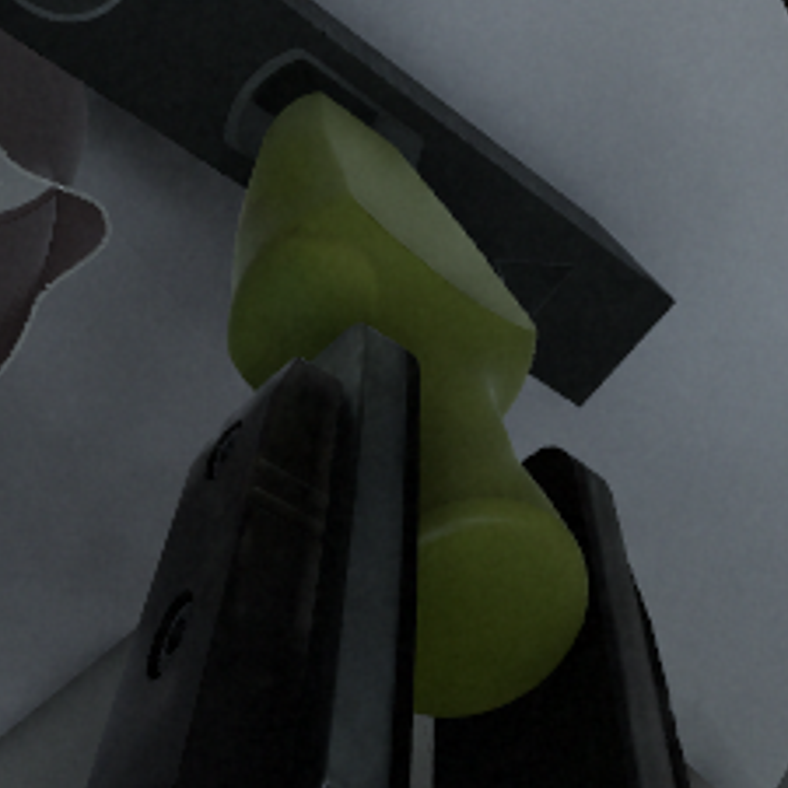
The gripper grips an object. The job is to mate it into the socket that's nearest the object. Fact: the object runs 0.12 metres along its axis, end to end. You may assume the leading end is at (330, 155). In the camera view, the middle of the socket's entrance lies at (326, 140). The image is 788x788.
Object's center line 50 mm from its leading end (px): (359, 248)
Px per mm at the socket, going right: 4.2
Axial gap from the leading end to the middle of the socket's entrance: 1.2 mm
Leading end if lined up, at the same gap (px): (326, 142)

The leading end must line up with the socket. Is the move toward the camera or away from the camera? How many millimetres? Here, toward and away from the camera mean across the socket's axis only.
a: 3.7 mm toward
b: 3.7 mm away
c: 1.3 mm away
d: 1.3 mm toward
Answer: a

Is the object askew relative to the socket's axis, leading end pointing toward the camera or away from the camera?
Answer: Away

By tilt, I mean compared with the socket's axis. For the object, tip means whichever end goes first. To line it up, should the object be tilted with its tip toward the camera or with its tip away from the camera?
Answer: Tilt it 3° with its tip toward the camera.
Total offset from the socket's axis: 3.7 mm
